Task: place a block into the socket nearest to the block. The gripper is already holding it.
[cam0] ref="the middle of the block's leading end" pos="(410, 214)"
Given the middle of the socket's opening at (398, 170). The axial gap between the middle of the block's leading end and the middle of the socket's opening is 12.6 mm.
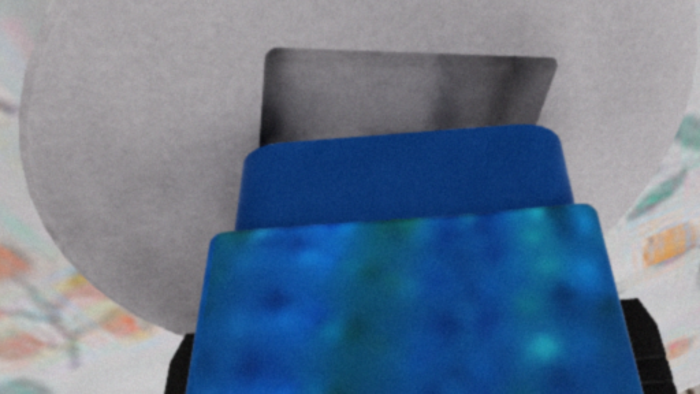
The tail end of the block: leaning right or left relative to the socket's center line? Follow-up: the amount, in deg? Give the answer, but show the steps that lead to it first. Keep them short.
Leading end at (410, 214)
30 mm back along its center line: (417, 357)
If it were straight, that would be at (451, 336)
The difference has a component of 40.1 px left
At about 5.57 px/mm, that's 40.1 / 5.57 = 7.2 mm
Its tail end leans asin(7.2 / 30) = 14° that way, so its leading end points right
So: Left, 14 degrees
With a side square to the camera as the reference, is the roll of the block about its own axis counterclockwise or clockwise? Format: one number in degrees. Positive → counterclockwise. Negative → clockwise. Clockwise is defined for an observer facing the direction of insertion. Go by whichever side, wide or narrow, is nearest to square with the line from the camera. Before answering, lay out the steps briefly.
Across its leading end, its midline runs from (272, 225) to (548, 204)
Square to the camera, that would run from (271, 222) to (547, 207)
So it's rolled about 3° counterclockwise
So: 3
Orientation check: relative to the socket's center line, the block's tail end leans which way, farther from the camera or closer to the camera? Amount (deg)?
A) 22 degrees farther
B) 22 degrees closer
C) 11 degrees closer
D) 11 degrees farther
D
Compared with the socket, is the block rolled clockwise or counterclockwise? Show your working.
Across its leading end, its midline runs from (272, 225) to (548, 204)
Matched to the socket, that would run from (268, 203) to (537, 224)
So it's rolled about 17° counterclockwise
So: Counterclockwise
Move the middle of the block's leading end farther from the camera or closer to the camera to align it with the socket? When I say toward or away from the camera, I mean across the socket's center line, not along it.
Closer
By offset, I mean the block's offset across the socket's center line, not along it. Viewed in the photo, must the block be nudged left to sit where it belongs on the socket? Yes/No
No
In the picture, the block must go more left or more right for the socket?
More right
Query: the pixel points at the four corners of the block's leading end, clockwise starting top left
(231, 145), (566, 118), (535, 263), (302, 280)
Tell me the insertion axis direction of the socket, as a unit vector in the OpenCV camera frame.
[-0.26, -0.64, 0.72]
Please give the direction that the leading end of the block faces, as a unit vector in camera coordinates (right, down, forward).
[-0.06, -0.81, 0.58]
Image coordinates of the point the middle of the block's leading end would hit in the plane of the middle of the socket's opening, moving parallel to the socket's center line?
(396, 174)
